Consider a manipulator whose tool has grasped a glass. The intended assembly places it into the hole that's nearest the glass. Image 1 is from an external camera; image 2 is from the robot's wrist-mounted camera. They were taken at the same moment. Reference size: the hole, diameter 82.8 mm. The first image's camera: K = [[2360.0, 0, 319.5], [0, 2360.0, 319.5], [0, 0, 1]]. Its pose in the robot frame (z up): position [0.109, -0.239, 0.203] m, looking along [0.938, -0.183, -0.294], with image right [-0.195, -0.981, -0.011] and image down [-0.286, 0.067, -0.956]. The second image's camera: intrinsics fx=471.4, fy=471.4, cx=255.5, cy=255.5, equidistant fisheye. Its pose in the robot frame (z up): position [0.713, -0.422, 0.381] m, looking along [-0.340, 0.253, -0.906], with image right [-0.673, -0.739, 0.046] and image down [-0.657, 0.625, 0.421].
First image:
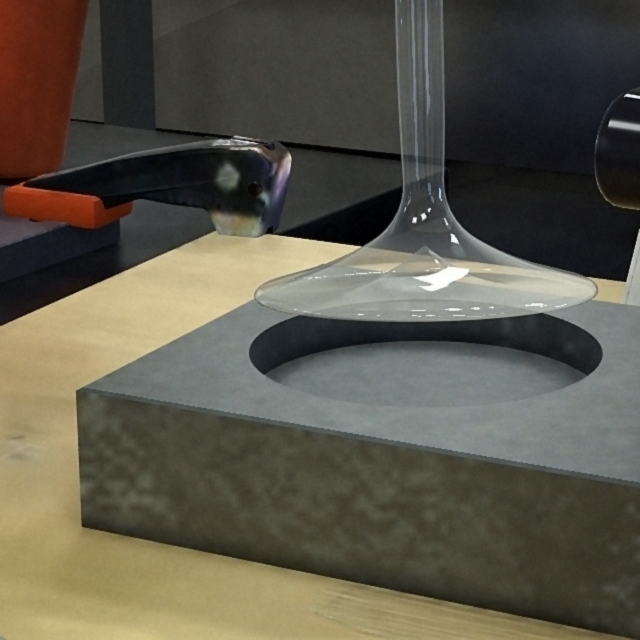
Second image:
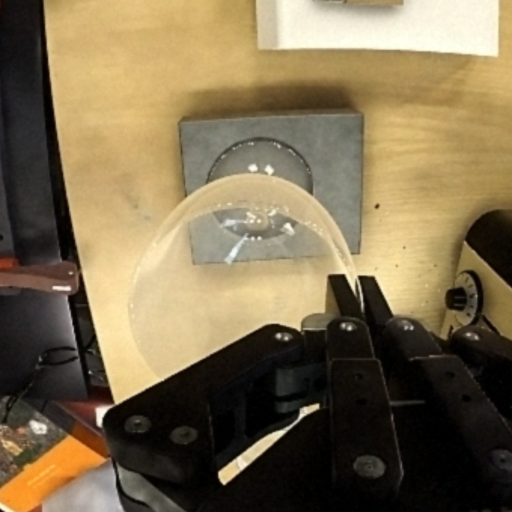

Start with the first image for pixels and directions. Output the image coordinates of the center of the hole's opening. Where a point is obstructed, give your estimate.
(425, 349)
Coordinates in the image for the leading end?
(425, 295)
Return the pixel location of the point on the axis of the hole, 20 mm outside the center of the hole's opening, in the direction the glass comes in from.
(425, 267)
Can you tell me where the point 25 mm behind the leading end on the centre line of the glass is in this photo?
(423, 188)
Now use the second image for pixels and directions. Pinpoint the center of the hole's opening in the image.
(260, 189)
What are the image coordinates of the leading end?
(260, 194)
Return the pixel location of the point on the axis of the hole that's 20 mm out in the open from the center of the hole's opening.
(261, 197)
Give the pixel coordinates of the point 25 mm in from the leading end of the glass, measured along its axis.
(259, 201)
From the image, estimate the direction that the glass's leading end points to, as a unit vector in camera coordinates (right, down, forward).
[0.04, -0.32, 0.95]
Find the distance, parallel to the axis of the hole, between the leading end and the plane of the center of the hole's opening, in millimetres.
13 mm
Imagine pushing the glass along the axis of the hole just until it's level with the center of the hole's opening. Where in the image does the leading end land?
(259, 189)
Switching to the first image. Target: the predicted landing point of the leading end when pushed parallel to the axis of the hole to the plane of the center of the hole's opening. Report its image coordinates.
(425, 349)
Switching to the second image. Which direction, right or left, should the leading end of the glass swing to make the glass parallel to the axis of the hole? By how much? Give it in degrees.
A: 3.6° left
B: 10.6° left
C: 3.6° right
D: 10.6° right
A
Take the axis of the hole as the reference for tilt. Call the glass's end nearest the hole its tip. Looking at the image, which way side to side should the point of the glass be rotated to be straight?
Left
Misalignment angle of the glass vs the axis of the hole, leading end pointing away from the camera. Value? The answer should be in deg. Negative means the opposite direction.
6.9
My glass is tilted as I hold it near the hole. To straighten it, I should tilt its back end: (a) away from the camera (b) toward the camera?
a
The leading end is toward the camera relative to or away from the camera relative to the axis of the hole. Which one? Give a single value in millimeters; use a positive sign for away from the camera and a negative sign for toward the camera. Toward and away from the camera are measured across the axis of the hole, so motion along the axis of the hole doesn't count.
0
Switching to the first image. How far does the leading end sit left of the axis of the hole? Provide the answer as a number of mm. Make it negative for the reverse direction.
0
